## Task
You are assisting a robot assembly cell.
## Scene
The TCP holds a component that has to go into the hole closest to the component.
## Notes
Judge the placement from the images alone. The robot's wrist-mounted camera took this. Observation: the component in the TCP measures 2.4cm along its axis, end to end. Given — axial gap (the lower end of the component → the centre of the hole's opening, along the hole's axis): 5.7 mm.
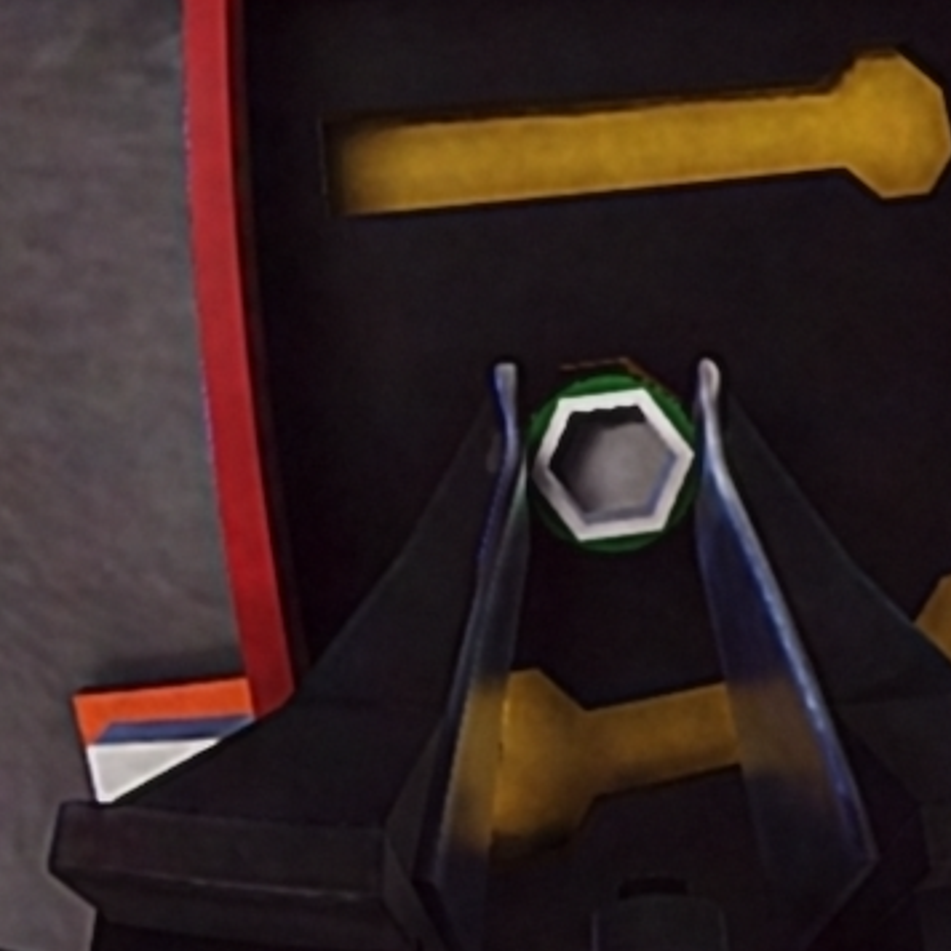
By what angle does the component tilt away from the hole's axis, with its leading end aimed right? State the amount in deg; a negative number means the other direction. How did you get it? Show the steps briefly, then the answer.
Leading end at (603, 444)
20 mm back along its center line: (610, 461)
If it were straight, that would be at (636, 446)
The difference has a component of 25.9 px left
At about 7.87 px/mm, that's 25.9 / 7.87 = 3.3 mm
Its tail end leans asin(3.3 / 20) = 9° that way, so its leading end points right
=> +9

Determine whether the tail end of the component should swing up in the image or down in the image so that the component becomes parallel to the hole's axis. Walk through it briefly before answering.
Leading end at (603, 444)
20 mm back along its center line: (610, 461)
If it were straight, that would be at (636, 446)
The difference has a component of 14.8 px down in the image
At about 7.96 px/mm, that's 14.8 / 7.96 = 1.9 mm
Its tail end leans asin(1.9 / 20) = 5° that way, so its leading end points up in the image
=> Up

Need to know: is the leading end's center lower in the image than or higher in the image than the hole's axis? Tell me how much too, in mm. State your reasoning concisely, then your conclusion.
Leading end at (603, 444), hole at (606, 443)
Gap along the axis ≈ 5.7 mm
Pushed straight in, it lands at (596, 444)
Its miss has a component of 1.4 px down in the image
Scale that way ≈ 6.69 px/mm
Offset = 1.4 / 6.69 = 0.2 mm
=> Lower, 0.2 mm
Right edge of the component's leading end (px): (680, 446)
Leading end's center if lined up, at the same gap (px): (614, 443)
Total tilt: 11 deg
